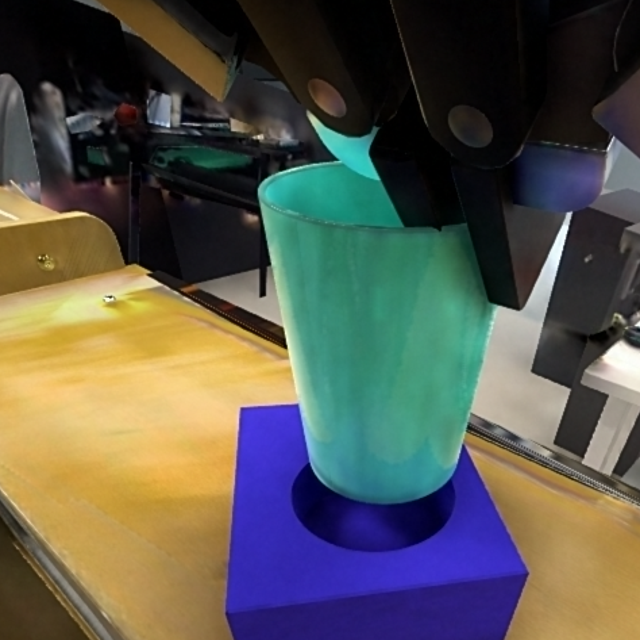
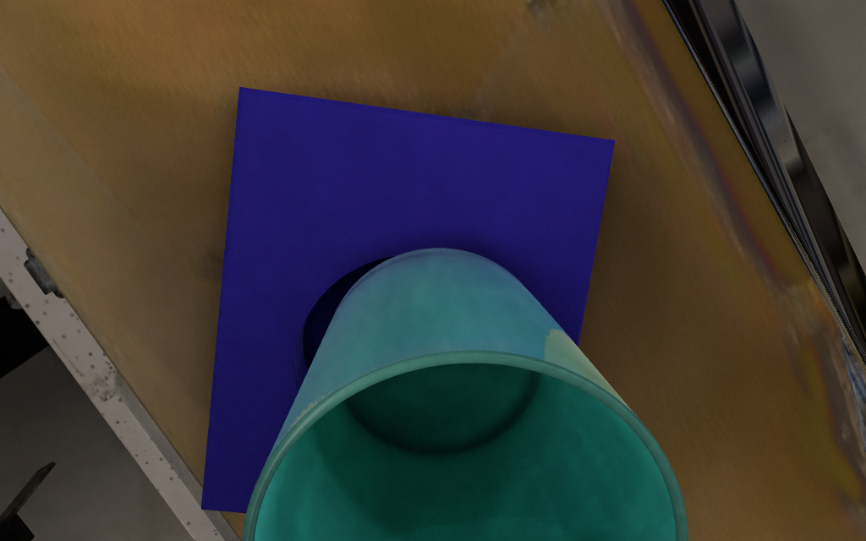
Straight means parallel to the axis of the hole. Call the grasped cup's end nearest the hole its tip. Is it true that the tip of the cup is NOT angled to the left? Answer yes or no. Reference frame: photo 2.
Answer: yes
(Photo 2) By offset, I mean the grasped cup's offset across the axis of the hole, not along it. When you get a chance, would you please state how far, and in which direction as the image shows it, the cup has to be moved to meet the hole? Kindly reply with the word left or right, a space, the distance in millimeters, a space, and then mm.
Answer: left 5.4 mm
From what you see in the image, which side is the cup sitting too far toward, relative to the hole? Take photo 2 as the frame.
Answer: The right
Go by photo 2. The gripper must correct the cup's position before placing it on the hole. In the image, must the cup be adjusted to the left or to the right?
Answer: To the left
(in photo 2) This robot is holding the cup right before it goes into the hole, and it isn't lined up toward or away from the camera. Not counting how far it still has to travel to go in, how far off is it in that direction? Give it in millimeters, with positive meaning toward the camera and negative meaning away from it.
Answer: +4.5 mm
